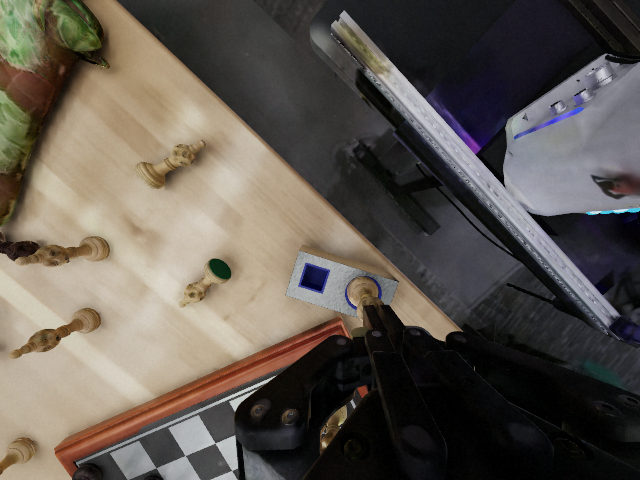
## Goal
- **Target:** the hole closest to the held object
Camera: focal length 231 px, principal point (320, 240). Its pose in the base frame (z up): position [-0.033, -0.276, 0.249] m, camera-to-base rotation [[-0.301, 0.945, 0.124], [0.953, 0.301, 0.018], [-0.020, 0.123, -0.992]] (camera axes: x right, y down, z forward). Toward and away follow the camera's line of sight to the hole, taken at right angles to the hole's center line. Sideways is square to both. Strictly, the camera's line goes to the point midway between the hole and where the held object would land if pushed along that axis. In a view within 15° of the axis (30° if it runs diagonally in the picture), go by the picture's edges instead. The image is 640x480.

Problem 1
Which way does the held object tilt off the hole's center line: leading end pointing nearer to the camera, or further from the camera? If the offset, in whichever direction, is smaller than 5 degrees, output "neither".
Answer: neither
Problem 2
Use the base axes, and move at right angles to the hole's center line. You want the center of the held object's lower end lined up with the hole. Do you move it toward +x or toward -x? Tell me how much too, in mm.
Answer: 3 mm +x
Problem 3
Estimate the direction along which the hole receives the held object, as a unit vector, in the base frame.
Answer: [0.00, 0.00, -1.00]
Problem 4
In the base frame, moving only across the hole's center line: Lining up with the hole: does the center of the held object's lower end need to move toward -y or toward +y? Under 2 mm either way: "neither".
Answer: +y
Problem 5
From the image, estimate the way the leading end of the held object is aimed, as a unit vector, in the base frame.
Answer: [-0.01, -0.02, -1.00]
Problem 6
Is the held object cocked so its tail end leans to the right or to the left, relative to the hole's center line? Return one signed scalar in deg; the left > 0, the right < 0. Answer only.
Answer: 0
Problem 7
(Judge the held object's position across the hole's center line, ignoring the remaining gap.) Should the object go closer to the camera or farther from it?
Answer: Farther
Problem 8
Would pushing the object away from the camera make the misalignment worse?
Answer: No
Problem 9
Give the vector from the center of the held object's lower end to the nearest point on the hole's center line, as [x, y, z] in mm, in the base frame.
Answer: [2.9, 2.7, 0.0]
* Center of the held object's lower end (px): (361, 290)
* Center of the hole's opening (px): (363, 293)
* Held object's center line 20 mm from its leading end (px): (365, 298)
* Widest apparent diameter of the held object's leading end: 30 px
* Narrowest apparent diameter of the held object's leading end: 29 px
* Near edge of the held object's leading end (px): (355, 277)
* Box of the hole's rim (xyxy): [347, 278, 378, 308]
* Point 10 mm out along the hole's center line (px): (365, 297)
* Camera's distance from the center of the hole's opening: 22.8 cm
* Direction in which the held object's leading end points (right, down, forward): [0.01, -0.14, 0.99]
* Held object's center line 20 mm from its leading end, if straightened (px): (365, 298)
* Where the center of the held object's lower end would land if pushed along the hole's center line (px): (361, 289)
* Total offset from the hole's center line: 4 mm
